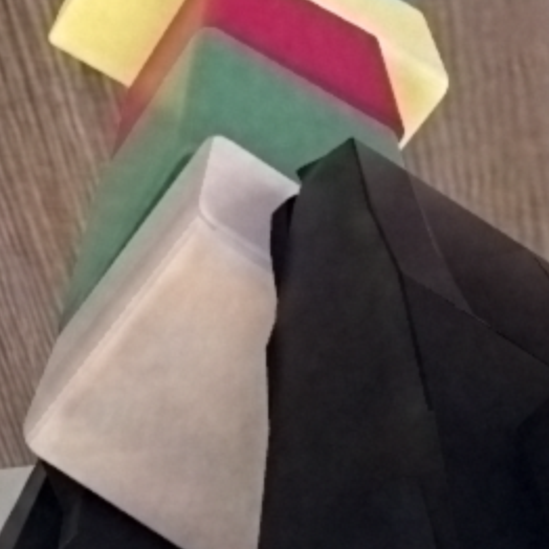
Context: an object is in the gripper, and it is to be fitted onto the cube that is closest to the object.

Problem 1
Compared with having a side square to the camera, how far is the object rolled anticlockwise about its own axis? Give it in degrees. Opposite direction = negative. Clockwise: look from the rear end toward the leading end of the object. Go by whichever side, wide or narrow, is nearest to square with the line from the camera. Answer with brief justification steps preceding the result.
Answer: Across its leading end, its midline runs from (132, 232) to (391, 401)
Square to the camera, that would run from (110, 294) to (420, 341)
So it's rolled about 29° clockwise
Final answer: -29
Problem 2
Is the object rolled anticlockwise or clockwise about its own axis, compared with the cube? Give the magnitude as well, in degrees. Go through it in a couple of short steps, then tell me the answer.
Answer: Across its leading end, its midline runs from (132, 232) to (391, 401)
Matched to the cube, that would run from (130, 236) to (394, 398)
So it's rolled about 2° clockwise
Final answer: Clockwise, 2°
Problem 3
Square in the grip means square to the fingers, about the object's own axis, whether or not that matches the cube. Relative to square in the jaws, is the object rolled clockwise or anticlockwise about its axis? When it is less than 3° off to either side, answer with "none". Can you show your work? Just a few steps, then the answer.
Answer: Across its leading end, its midline runs from (132, 232) to (391, 401)
Square in the fingers, that would run from (134, 230) to (389, 404)
So it's rolled about 1° anticlockwise
Final answer: none
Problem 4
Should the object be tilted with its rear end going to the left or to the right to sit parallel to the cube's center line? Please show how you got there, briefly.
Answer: Leading end at (262, 317)
10 mm back along its center line: (255, 391)
If it were straight, that would be at (262, 397)
The difference has a component of 7.1 px to the left
At about 11.4 px/mm, that's 7.1 / 11.4 = 0.6 mm
Its rear end leans asin(0.6 / 10) = 3° that way, so its leading end points to the right
Final answer: Right
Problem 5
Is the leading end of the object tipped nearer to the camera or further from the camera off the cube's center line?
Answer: Further
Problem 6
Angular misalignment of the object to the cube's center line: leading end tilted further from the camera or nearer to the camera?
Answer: Further
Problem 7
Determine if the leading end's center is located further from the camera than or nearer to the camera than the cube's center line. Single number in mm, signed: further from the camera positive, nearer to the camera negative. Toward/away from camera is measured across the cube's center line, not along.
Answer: -2.7
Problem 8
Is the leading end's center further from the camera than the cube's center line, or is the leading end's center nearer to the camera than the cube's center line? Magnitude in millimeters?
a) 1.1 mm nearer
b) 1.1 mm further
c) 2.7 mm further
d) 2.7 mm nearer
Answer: d
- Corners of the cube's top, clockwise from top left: (187, 141), (447, 286), (286, 472), (45, 345)
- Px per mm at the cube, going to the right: 9.8
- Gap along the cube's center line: 3.0 mm
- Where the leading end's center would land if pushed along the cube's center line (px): (262, 296)
